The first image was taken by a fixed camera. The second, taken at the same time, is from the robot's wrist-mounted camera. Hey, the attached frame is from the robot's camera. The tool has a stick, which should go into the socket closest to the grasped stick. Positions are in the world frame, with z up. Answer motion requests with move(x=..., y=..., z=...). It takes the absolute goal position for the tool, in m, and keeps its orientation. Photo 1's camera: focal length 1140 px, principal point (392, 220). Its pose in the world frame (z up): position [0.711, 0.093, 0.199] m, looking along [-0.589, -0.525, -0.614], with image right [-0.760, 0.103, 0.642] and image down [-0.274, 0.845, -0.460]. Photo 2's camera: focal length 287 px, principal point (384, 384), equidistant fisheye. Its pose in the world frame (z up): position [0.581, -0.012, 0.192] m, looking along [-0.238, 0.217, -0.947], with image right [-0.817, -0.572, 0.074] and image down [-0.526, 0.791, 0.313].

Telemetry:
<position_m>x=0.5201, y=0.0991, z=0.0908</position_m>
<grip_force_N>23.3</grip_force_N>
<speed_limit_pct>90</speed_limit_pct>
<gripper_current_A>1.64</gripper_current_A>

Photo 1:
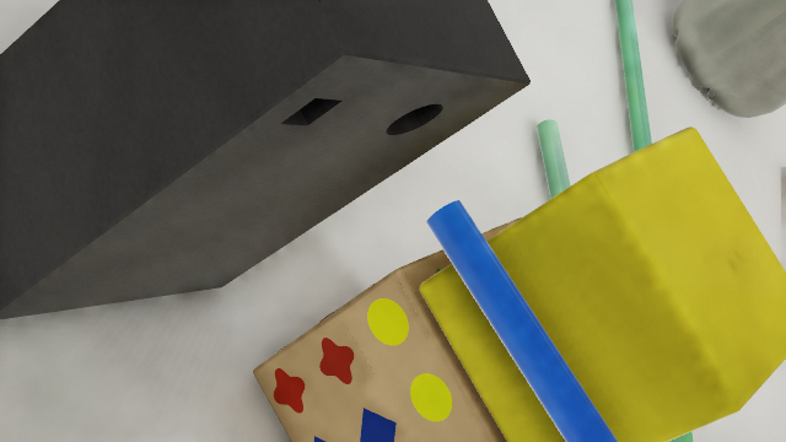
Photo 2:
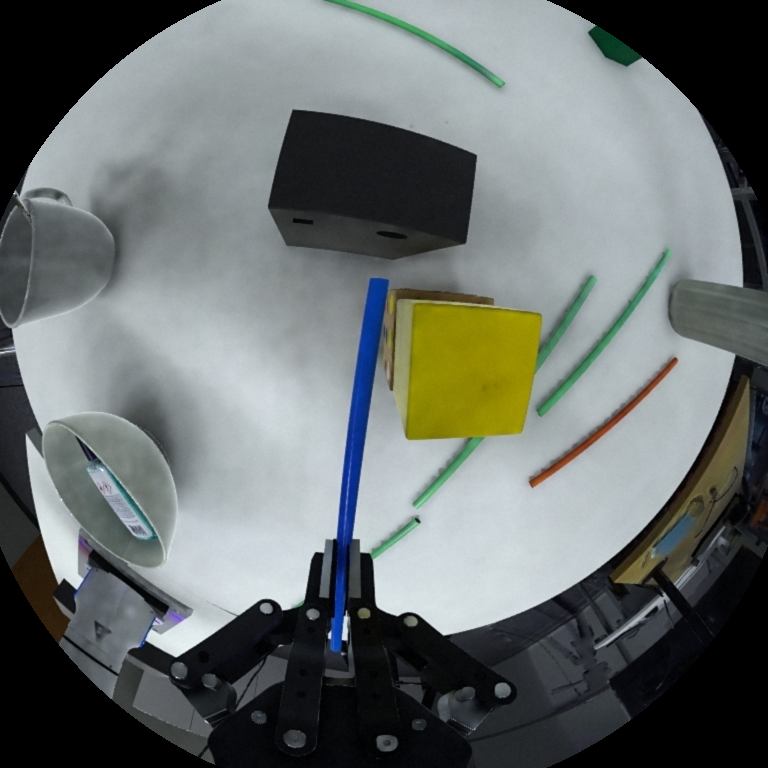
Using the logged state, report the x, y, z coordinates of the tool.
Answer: x=0.5201, y=0.0991, z=0.0908
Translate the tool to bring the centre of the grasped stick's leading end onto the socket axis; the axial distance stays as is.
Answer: move(x=0.5182, y=0.0982, z=0.0931)
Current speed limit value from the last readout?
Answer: 90%
